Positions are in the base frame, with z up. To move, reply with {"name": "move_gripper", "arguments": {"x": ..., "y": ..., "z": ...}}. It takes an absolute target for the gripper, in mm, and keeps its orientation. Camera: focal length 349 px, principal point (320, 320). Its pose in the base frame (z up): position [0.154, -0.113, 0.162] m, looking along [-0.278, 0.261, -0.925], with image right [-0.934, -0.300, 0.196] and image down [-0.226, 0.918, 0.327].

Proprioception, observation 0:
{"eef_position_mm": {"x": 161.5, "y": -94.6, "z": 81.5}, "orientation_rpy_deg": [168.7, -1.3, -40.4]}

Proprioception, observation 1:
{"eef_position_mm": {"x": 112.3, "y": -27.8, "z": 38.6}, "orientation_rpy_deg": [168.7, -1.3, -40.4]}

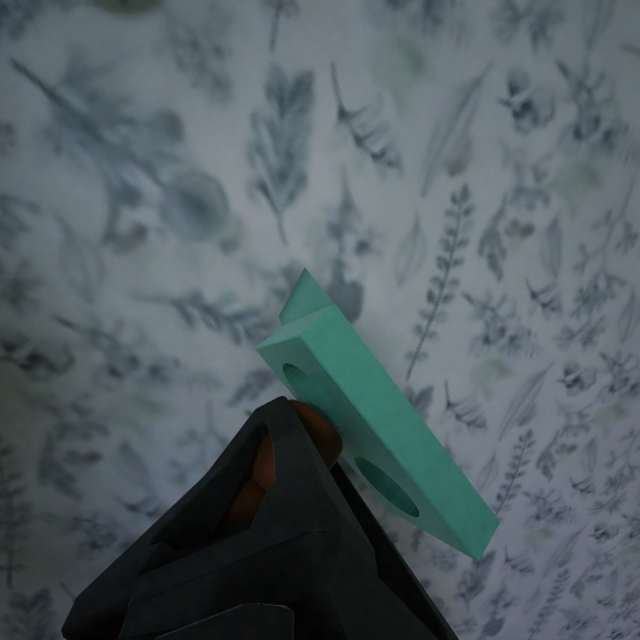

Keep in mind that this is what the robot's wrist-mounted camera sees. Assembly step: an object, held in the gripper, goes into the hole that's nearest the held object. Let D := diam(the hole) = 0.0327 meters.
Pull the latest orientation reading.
[168.7, -1.3, -40.4]
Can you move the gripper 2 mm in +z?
{"name": "move_gripper", "arguments": {"x": 112.3, "y": -27.8, "z": 40.6}}
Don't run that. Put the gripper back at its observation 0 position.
{"name": "move_gripper", "arguments": {"x": 161.5, "y": -94.6, "z": 81.5}}
